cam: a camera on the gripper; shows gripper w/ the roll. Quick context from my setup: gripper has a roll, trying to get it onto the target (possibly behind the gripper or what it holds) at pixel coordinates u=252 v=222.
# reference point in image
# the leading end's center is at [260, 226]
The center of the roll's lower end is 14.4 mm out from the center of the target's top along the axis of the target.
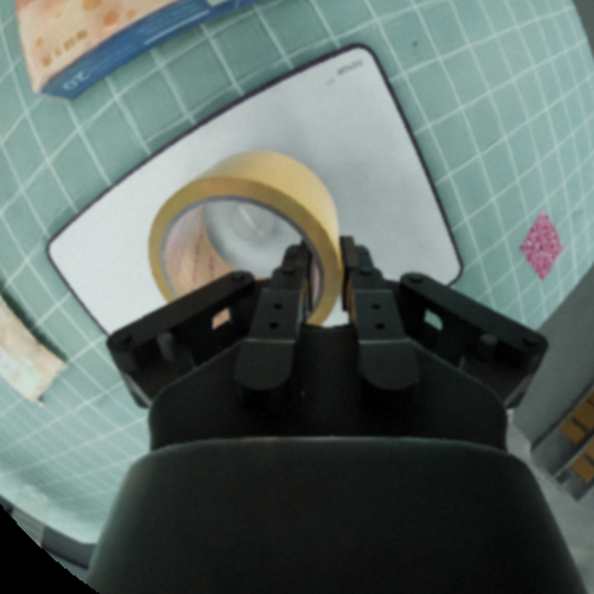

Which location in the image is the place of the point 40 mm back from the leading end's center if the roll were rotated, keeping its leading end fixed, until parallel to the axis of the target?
[264, 248]

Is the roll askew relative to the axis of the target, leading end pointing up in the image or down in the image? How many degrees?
Up, 9°

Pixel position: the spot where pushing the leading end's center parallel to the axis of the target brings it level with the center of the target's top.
[259, 220]

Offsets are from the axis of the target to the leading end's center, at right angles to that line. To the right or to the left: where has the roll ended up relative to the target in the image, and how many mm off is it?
To the right, 4.9 mm

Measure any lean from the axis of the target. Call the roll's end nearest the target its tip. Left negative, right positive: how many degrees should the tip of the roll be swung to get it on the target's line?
-14°

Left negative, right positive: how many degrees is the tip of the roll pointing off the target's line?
14°
